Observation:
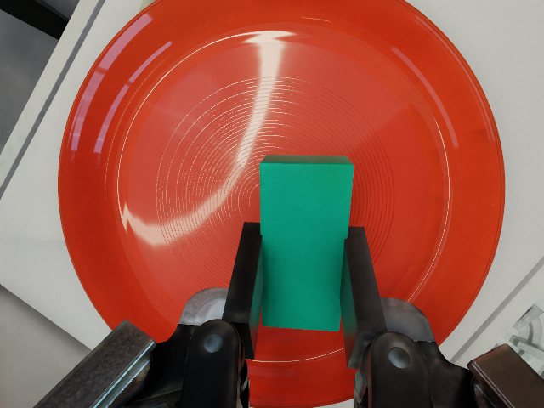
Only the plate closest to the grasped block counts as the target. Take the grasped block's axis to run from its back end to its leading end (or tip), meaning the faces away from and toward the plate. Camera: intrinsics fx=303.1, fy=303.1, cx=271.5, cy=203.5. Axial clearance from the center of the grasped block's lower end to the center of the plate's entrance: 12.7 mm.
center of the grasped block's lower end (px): (302, 236)
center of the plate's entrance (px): (264, 207)
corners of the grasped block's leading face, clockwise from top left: (264, 154), (347, 155), (335, 306), (266, 302)
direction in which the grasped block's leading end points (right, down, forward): [0.10, -0.33, 0.94]
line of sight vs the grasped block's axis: 25°
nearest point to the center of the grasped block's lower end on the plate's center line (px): (260, 211)
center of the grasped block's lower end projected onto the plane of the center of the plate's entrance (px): (302, 229)
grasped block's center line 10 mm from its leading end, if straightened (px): (303, 242)

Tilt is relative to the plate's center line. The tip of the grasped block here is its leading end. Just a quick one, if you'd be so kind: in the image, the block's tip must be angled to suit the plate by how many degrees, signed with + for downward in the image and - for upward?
+13°

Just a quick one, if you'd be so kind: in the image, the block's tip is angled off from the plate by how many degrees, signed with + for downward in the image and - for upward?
-13°

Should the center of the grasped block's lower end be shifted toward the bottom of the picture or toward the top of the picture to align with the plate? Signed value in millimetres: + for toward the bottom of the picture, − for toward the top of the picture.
-9

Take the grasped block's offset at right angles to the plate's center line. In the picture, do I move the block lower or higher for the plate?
Move it higher in the picture.
